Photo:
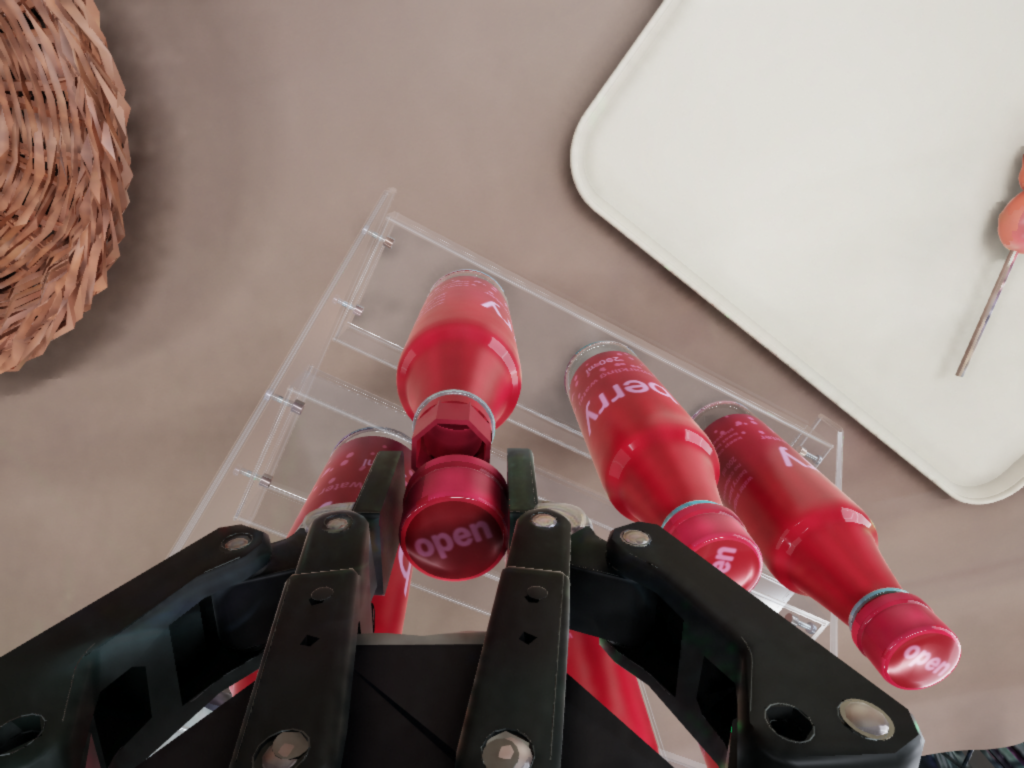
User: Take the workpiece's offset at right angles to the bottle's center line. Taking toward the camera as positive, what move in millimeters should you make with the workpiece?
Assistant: 8.9 mm

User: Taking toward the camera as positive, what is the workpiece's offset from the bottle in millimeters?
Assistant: -8.9 mm

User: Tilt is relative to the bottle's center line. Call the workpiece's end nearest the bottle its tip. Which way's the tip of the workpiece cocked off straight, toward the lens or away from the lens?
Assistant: Toward

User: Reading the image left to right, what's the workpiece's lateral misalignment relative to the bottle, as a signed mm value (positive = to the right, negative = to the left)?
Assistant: +3.1 mm

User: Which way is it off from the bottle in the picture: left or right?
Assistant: Right
